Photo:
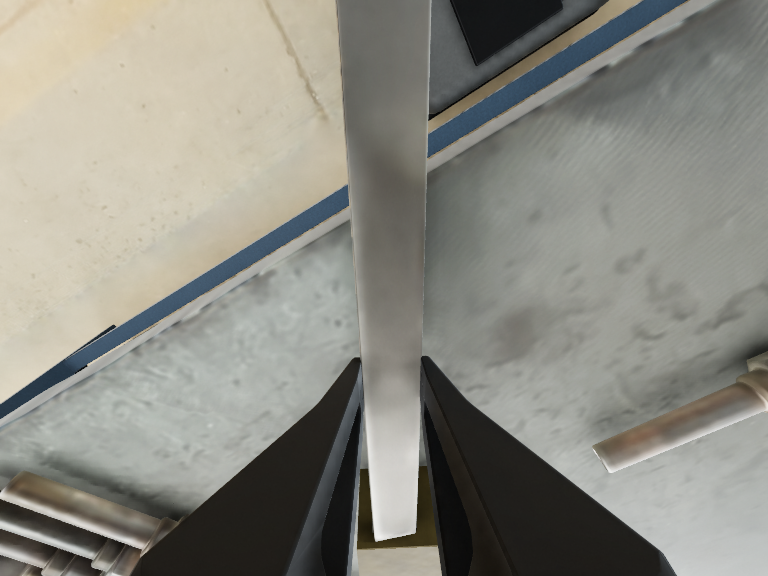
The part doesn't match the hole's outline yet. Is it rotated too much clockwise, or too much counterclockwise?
It's rotated too much counterclockwise.
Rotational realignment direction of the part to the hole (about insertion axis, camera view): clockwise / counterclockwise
clockwise
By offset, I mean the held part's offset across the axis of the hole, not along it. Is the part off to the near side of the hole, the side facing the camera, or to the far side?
near
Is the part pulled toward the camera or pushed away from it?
pulled
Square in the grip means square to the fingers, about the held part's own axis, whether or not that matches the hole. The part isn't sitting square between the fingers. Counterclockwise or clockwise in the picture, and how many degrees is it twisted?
Counterclockwise, 10°
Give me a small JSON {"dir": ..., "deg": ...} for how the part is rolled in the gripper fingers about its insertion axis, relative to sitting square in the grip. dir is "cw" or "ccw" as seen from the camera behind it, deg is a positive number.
{"dir": "ccw", "deg": 10}
